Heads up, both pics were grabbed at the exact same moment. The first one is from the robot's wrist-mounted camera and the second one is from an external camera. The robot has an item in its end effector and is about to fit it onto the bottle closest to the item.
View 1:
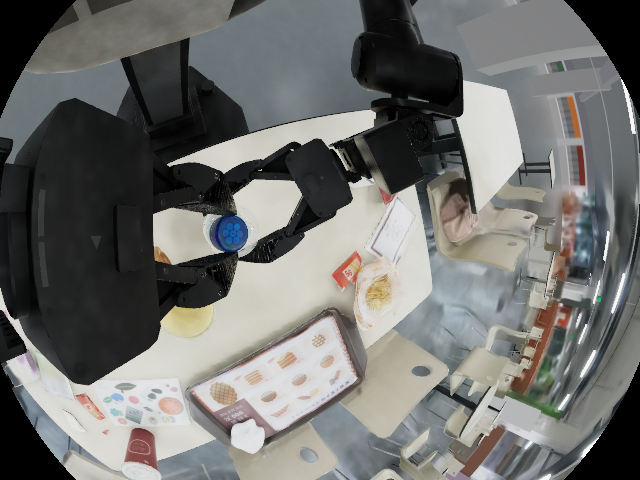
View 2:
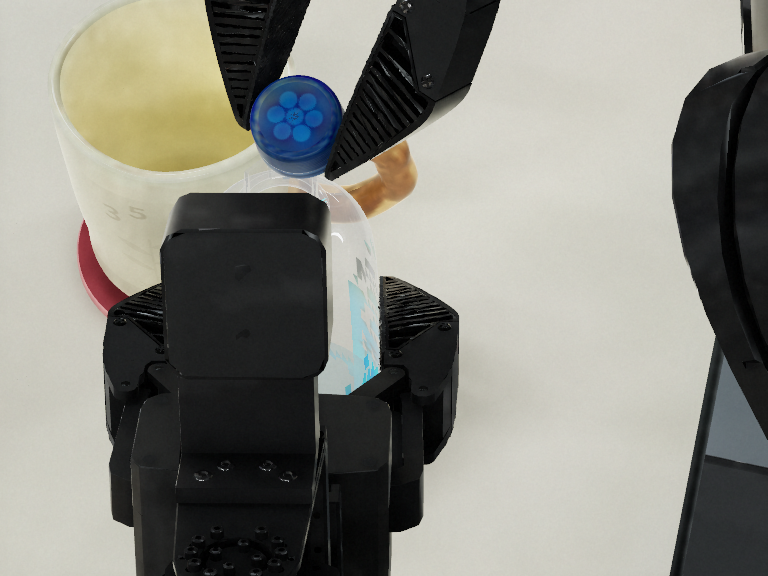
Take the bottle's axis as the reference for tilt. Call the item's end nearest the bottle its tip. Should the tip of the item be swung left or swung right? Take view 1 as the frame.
It should be swung right.

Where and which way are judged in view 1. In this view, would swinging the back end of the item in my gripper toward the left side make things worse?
No

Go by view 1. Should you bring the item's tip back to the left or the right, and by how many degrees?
The right, 16°

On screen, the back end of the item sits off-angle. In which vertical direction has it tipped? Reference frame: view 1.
Up

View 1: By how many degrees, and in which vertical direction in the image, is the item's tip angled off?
3° down

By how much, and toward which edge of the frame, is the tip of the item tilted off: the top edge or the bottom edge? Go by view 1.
3° toward the bottom edge

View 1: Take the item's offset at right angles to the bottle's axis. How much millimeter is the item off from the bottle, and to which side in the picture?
13.2 mm to the left

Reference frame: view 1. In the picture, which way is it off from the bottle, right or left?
left

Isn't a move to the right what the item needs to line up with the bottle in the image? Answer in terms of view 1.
Yes
